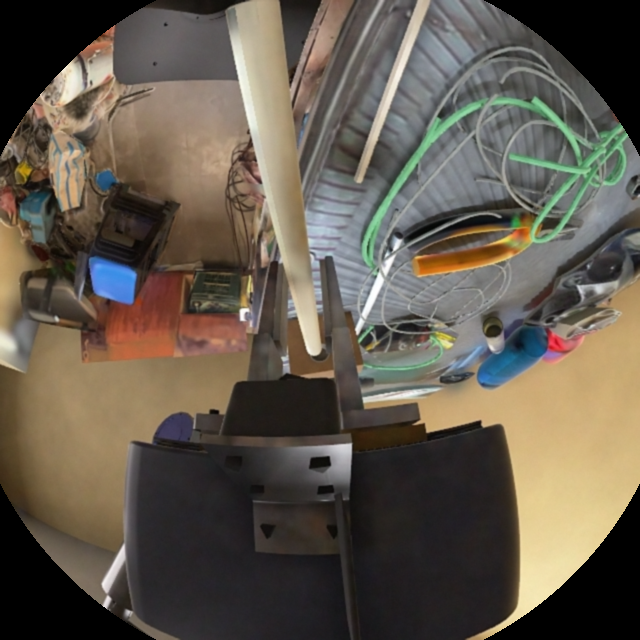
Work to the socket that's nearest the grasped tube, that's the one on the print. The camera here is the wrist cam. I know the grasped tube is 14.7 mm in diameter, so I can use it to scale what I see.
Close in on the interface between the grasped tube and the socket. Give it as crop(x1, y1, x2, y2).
crop(270, 300, 370, 400)
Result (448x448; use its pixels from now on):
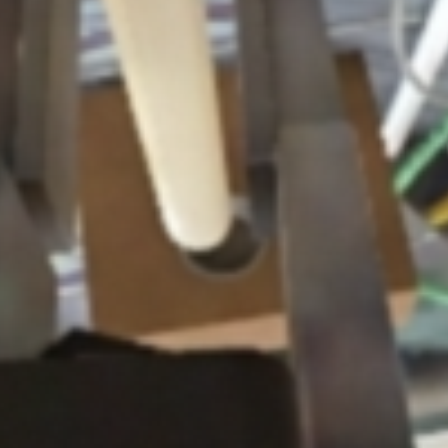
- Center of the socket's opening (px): [222, 235]
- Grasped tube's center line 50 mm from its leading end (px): [179, 126]
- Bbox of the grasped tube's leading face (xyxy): [165, 188, 231, 250]
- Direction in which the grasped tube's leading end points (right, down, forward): [0.05, 0.45, 0.89]
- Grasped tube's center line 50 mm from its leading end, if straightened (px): [180, 125]
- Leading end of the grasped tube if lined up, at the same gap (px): [217, 199]
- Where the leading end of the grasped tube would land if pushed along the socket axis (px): [205, 254]
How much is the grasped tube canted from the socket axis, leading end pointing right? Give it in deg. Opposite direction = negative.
0
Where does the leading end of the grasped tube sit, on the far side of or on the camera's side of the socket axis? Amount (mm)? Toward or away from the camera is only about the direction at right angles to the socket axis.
Camera's side, 4 mm
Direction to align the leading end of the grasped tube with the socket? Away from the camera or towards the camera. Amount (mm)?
Away, 4 mm
